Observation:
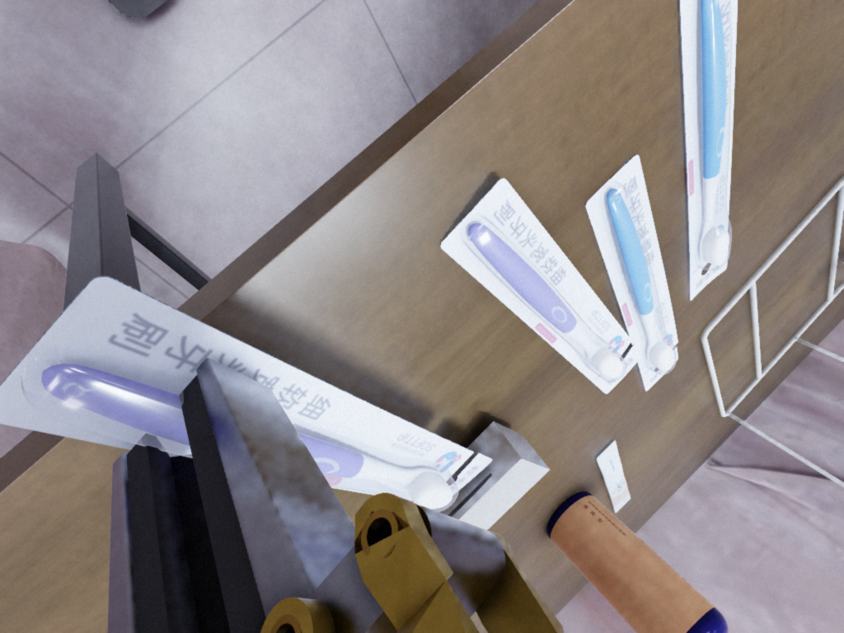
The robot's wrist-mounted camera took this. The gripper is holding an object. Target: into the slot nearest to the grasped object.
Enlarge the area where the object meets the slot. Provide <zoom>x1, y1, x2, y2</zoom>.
<zoom>220, 263, 590, 633</zoom>
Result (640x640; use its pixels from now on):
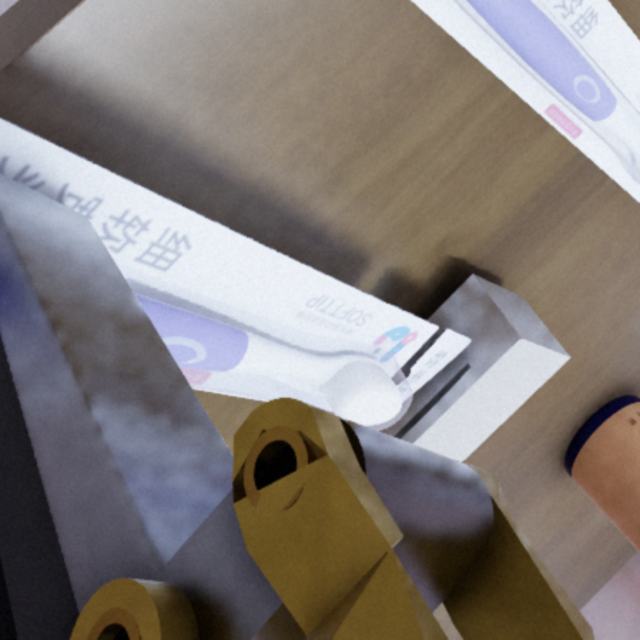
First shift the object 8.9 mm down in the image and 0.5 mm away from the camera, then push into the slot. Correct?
Not yet. Swing the object's back end 9.3° away from the camera, pivoting on its leading end. Then make that move, and push it straight in.
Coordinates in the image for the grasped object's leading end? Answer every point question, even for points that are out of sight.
[428, 379]
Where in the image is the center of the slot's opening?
[427, 407]
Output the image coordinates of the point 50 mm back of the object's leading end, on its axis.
[357, 357]
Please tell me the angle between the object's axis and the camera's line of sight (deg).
24.9°
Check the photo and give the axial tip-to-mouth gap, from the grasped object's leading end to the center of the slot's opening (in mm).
3.4 mm
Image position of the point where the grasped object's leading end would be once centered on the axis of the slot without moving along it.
[421, 406]
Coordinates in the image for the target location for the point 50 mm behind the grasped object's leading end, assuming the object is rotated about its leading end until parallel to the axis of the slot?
[335, 354]
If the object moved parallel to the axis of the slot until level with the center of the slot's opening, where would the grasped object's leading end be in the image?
[433, 380]
